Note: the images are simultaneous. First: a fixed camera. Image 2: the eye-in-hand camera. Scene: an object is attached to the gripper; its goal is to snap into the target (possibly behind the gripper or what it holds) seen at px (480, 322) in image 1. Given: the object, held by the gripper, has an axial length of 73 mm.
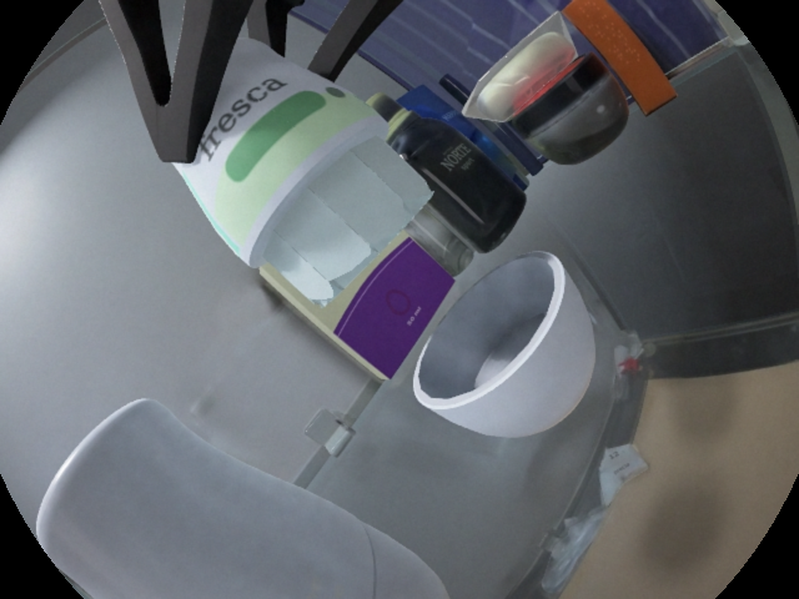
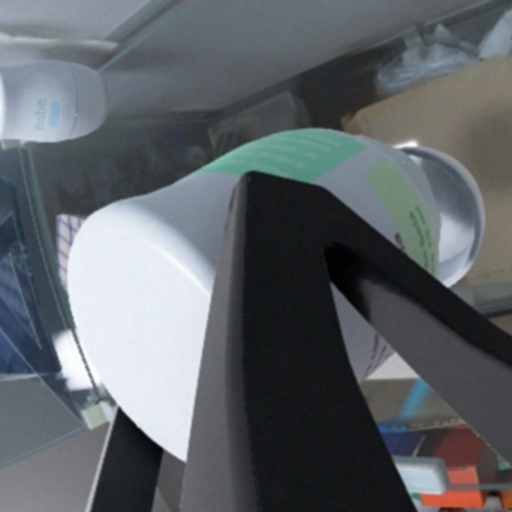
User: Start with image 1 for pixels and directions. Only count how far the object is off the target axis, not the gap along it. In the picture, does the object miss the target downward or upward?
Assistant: It misses downward in the picture.
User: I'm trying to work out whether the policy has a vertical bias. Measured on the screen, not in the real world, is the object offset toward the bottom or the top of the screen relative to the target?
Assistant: Bottom
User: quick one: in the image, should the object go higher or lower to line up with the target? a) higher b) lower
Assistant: a
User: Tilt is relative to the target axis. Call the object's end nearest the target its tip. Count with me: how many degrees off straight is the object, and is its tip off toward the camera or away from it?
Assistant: 2.5 degrees, away from the camera.
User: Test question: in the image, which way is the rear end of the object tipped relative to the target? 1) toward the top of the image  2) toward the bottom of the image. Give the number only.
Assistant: 1
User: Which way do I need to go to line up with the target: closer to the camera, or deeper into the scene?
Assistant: Closer to the camera.
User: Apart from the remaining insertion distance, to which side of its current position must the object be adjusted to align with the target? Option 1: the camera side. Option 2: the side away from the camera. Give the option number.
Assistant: 1
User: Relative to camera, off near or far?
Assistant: Far
